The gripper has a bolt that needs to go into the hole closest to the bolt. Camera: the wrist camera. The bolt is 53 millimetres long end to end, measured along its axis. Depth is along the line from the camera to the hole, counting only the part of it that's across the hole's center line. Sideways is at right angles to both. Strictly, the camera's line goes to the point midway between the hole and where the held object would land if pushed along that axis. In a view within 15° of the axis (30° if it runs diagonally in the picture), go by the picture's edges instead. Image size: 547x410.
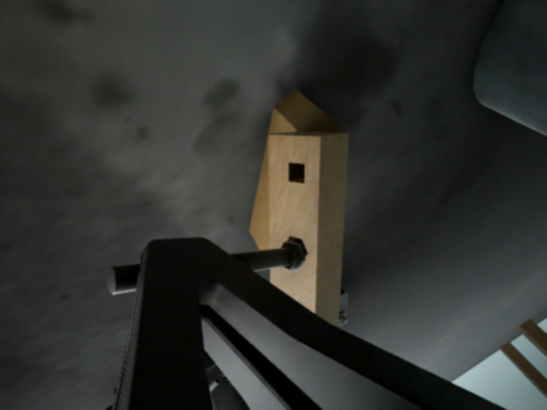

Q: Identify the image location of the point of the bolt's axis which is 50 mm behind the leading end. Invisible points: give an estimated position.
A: (127,277)
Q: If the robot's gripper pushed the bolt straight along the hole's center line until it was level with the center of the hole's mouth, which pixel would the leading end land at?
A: (315,244)
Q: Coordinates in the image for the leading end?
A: (295,255)
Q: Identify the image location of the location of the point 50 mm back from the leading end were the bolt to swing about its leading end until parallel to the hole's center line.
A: (145,340)
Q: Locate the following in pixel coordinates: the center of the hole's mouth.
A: (295,249)
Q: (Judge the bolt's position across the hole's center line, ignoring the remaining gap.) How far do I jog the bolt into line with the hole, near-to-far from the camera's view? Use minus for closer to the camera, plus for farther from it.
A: +9.3 mm
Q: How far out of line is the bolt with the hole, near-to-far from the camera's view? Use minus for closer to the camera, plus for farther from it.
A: -9.3 mm
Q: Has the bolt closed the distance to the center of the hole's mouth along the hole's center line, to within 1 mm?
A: no
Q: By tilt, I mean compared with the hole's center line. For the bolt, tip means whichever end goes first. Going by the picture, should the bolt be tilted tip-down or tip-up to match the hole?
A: tip-up
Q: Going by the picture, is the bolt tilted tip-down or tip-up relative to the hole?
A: tip-down
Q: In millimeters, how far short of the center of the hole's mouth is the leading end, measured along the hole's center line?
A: 11.5 mm
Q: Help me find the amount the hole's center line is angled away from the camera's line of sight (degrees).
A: 42°
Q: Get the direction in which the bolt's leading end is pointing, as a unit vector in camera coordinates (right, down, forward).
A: [0.74, 0.02, 0.68]
